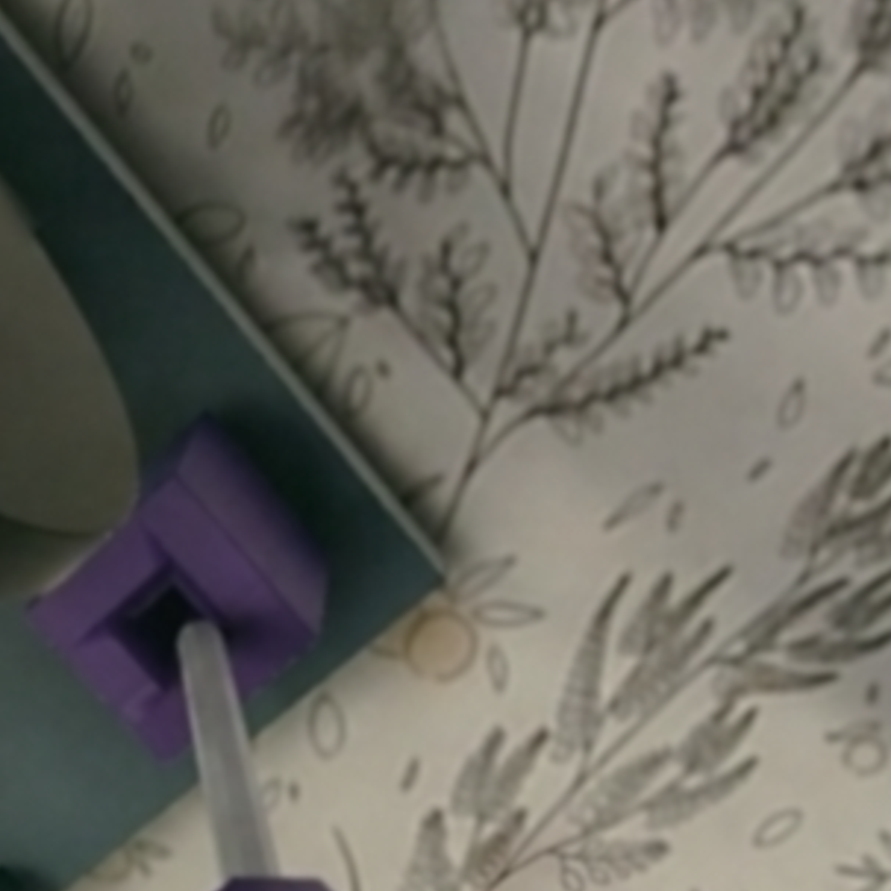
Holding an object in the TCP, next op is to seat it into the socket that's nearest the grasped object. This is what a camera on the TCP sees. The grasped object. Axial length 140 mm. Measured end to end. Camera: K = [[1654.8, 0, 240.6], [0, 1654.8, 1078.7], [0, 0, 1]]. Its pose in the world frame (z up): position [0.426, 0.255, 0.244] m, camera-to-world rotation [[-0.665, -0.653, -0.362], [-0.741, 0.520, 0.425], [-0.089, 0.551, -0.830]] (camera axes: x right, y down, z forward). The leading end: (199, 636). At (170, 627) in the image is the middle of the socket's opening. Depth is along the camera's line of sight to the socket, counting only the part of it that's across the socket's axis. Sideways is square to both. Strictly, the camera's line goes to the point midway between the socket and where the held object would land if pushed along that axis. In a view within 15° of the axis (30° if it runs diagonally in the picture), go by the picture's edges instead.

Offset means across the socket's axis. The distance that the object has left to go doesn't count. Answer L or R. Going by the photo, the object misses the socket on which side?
R
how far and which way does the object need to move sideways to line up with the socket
3.7 mm left
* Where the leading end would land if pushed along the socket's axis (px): (200, 631)
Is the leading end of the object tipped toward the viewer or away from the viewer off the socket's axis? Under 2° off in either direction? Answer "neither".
Away
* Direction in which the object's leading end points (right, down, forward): [-0.09, -0.53, 0.84]
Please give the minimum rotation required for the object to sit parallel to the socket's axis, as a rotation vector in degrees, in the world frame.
[-8, 6, 0]
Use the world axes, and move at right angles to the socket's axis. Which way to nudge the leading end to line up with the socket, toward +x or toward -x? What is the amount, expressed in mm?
2.8 mm +x
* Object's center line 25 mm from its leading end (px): (213, 706)
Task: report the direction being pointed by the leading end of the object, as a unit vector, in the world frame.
[0.10, 0.15, -0.98]
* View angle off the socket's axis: 20°
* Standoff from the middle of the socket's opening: 1.8 mm
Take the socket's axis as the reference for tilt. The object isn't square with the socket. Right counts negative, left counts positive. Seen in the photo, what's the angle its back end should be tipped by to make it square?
9°
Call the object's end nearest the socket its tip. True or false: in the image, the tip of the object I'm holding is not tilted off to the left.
False
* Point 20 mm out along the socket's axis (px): (147, 685)
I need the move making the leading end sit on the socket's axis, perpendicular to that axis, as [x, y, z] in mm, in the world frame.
[2.8, 2.5, 0.0]
